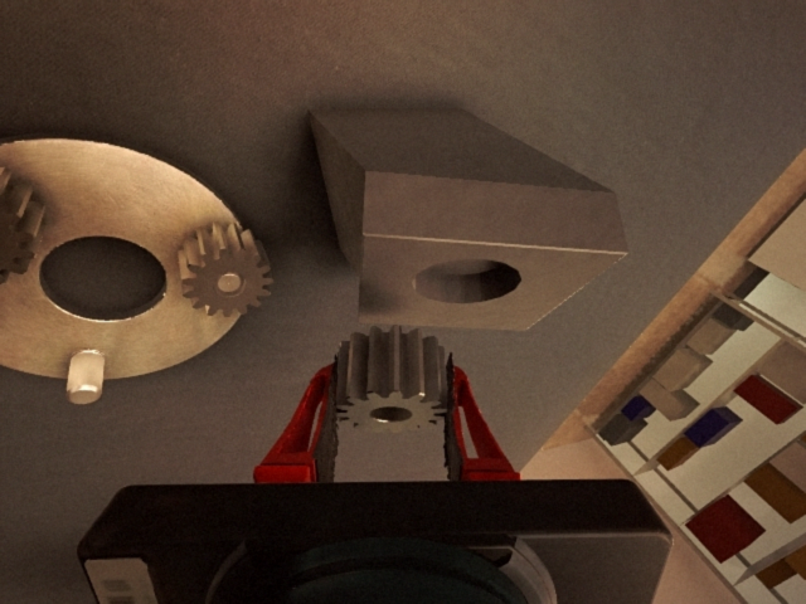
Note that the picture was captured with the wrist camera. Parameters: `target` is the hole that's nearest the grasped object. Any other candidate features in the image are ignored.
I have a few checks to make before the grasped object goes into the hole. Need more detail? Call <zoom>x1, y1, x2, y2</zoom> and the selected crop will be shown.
<zoom>200, 160, 570, 530</zoom>
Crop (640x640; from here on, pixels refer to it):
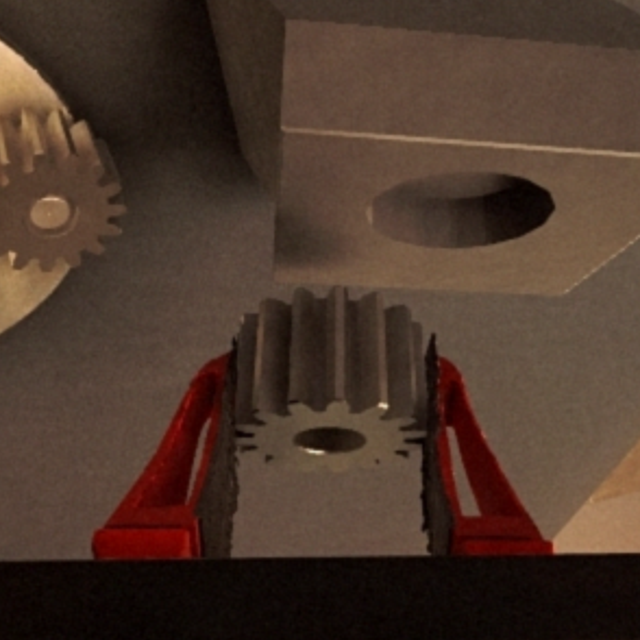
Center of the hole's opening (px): (459, 214)
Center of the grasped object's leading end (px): (330, 333)
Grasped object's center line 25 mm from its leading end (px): (329, 438)
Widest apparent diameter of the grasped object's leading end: 183 px
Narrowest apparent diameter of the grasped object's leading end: 88 px
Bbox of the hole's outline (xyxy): [367, 171, 553, 248]
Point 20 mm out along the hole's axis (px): (462, 291)
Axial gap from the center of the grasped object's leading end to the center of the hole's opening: 30.9 mm
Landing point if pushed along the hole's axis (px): (333, 212)
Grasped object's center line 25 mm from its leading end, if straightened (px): (327, 445)
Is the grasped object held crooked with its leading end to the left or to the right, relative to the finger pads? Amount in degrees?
0 deg
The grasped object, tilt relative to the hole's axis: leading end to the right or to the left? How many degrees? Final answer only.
Left, 2 deg
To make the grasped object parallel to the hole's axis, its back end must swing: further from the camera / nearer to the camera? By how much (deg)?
Further, 14 deg
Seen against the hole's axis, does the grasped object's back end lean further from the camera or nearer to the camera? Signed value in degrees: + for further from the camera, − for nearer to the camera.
-14
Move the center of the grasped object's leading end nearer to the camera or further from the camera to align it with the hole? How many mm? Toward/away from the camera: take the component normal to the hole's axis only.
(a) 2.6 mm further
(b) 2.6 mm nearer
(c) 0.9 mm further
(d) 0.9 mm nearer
a
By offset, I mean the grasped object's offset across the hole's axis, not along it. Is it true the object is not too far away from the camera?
Yes
